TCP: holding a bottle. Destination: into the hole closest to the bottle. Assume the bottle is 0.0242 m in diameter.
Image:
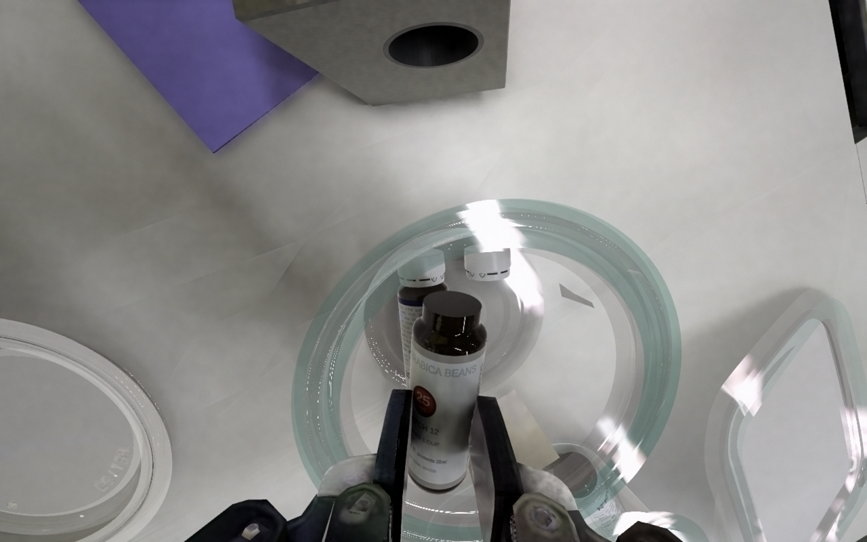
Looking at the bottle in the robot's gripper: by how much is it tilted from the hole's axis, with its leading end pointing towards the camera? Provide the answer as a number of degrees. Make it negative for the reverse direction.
6

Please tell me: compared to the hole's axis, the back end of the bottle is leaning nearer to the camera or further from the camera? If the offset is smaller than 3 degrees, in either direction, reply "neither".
further

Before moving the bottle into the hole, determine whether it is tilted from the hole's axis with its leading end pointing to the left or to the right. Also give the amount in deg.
8 degrees right

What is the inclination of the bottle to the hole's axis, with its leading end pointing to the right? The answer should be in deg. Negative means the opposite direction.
8

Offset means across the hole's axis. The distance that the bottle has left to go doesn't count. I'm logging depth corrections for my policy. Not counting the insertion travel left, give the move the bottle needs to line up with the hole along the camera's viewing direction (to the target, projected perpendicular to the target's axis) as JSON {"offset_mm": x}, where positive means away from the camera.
{"offset_mm": 7.5}

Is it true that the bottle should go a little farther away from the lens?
Yes
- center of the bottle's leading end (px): (452, 302)
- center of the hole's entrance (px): (433, 48)
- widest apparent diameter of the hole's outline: 90 px
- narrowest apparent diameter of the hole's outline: 40 px
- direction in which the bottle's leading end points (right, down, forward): [0.07, -0.94, -0.35]
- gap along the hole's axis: 72.0 mm
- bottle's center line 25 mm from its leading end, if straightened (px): (456, 374)
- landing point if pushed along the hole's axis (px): (435, 35)
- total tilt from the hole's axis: 10 degrees
